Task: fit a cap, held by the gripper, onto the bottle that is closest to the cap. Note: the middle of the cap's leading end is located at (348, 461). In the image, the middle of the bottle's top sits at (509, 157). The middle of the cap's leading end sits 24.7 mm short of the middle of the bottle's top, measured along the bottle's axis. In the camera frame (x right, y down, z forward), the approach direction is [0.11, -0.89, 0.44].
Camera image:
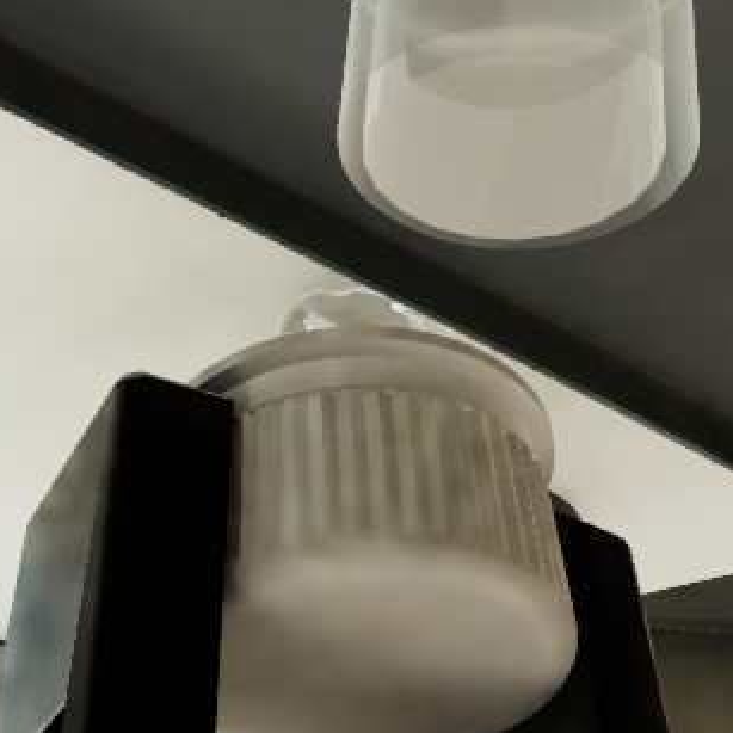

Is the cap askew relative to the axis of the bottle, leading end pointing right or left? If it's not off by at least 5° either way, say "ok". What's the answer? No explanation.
left

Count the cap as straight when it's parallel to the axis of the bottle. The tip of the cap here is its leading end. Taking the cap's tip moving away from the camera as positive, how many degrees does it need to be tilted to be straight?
-14°

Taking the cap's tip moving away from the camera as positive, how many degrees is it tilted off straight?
14°

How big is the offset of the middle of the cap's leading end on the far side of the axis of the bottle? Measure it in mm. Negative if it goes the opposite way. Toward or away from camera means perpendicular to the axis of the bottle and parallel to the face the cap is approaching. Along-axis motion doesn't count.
1.9
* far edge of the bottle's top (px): (497, 241)
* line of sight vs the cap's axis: 52°
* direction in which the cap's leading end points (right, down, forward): [-0.03, -0.75, 0.66]
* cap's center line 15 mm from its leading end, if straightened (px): (326, 680)
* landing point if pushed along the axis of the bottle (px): (378, 166)
